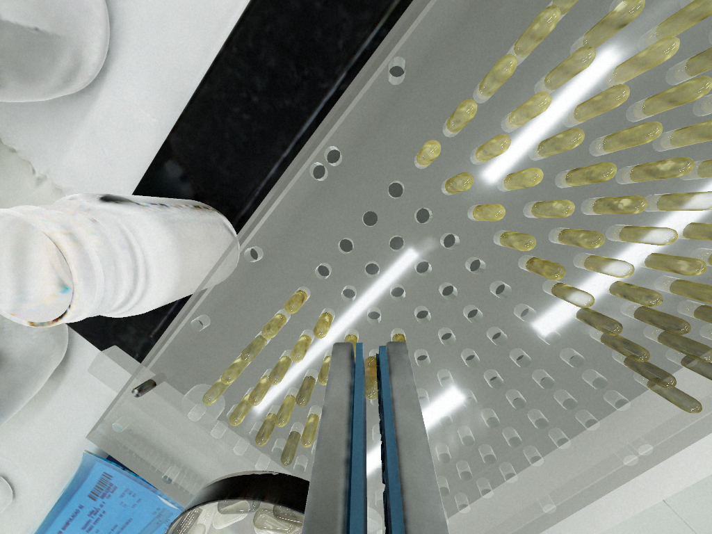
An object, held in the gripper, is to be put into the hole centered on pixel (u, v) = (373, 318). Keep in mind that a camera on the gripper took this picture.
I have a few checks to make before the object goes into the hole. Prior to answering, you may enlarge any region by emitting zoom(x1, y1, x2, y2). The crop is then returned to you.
zoom(270, 280, 430, 440)
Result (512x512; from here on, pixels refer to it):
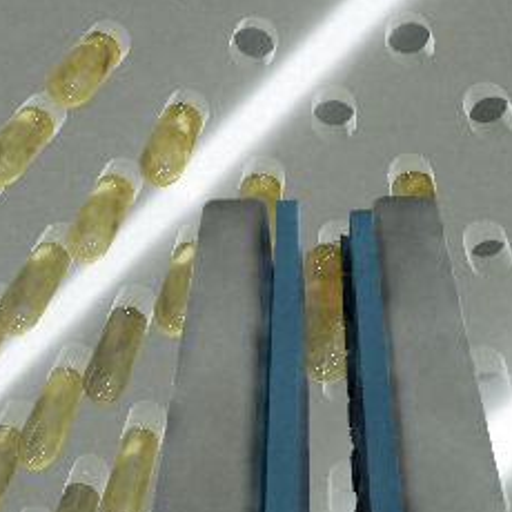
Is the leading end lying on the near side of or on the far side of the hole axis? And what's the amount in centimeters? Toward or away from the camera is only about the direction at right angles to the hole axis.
0.86 cm to the far side
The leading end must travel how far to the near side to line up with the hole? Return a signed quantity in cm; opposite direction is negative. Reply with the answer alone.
0.86
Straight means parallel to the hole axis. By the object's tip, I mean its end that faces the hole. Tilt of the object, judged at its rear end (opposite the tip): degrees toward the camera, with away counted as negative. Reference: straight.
3°
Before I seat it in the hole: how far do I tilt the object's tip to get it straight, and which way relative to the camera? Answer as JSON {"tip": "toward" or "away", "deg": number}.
{"tip": "toward", "deg": 3}
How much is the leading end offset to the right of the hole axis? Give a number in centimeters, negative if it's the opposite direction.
-0.04
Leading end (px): [327, 255]
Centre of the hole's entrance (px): [333, 121]
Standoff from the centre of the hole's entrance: 1.88 cm
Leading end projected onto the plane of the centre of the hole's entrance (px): [329, 177]
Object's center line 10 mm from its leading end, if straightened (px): [325, 312]
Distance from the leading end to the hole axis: 0.86 cm
